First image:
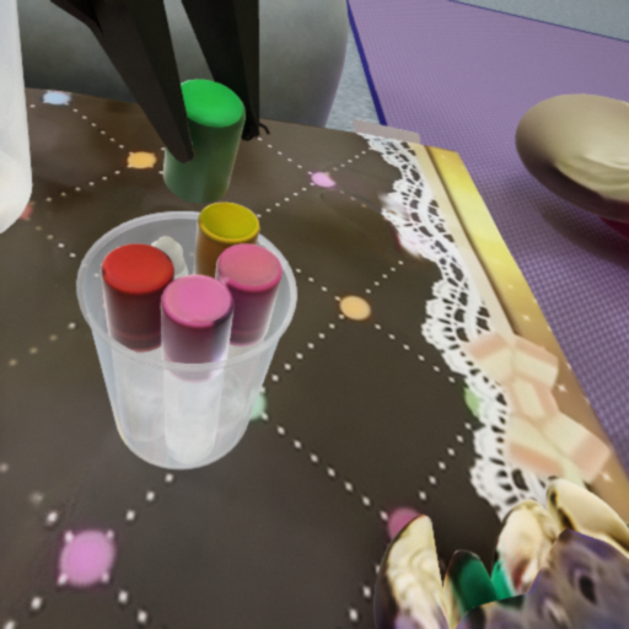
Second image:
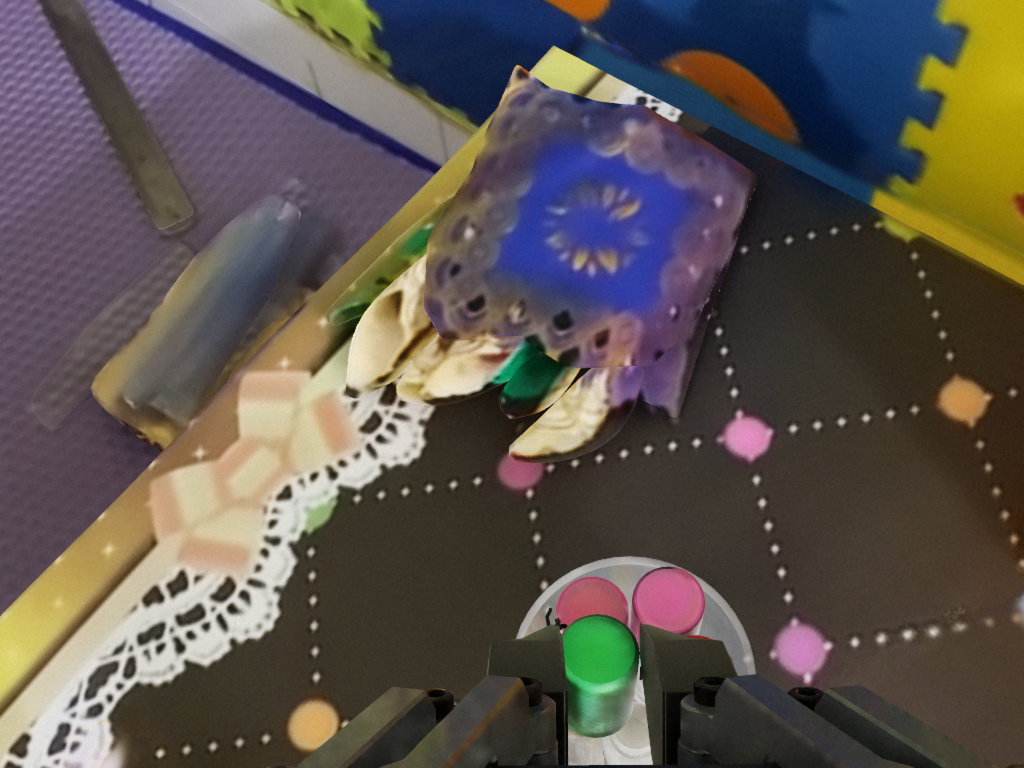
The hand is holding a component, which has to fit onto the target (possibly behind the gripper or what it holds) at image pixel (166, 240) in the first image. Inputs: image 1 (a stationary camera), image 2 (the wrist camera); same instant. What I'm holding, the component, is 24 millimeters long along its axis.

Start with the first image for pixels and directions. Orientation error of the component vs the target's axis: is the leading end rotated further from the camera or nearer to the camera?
Further

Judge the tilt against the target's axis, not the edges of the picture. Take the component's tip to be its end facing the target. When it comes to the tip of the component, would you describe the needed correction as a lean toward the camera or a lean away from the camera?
Toward

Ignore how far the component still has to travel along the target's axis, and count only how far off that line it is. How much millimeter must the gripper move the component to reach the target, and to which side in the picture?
7.1 mm to the left

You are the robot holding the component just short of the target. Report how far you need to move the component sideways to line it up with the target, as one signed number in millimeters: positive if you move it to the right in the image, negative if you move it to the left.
-7.1 mm

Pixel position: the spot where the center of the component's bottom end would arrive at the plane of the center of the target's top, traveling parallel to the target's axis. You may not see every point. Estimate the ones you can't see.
(193, 228)

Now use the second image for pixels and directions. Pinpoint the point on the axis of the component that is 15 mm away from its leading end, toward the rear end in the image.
(596, 668)

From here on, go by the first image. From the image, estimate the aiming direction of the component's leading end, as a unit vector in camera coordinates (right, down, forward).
[-0.31, 0.48, 0.82]

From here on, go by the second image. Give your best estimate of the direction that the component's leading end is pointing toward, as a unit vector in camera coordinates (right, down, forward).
[0.03, 0.64, 0.77]

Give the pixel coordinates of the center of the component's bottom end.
(594, 700)

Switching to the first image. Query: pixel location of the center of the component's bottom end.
(196, 178)

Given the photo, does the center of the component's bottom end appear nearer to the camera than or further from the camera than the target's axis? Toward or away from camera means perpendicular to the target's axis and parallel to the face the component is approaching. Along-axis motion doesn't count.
Further

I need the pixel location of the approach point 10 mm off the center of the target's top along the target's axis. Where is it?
(166, 210)

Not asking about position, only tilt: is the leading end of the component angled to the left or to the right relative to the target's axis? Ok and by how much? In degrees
4 deg left

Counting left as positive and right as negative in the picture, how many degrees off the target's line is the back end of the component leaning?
-4°

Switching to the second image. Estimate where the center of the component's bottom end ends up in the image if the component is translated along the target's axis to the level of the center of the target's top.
(596, 718)

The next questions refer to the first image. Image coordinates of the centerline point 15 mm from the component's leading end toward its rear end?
(204, 132)

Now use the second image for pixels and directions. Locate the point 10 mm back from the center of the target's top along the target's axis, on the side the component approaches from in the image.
(636, 707)

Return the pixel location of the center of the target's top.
(635, 717)
